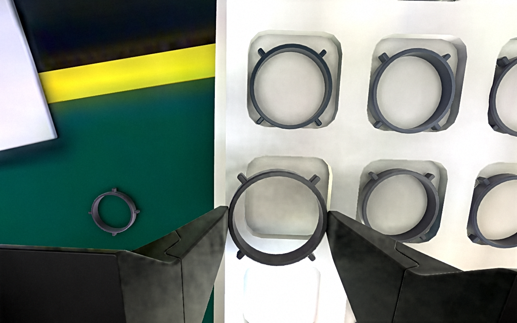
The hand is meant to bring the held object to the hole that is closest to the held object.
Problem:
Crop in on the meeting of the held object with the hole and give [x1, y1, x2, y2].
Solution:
[140, 100, 350, 310]
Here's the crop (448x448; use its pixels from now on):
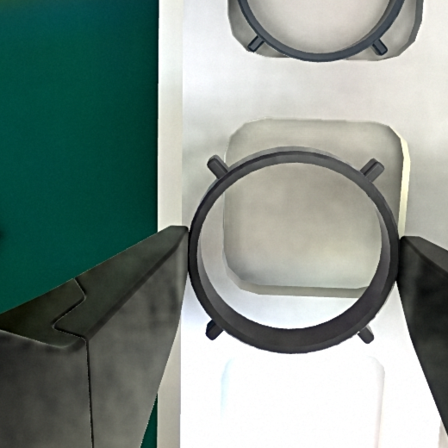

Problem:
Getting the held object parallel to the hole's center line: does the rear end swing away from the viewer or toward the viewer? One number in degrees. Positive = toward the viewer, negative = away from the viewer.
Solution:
-0.3

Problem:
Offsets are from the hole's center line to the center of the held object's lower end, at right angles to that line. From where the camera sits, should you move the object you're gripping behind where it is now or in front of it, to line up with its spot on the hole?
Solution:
Behind
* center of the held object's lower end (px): [291, 244]
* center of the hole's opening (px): [314, 210]
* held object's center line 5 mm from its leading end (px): [292, 252]
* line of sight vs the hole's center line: 18.8°
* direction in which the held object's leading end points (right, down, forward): [0.00, -0.14, 0.99]
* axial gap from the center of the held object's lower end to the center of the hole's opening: 27.4 mm
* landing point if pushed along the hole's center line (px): [284, 208]
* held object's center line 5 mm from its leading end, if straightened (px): [292, 253]
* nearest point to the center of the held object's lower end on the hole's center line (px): [328, 246]
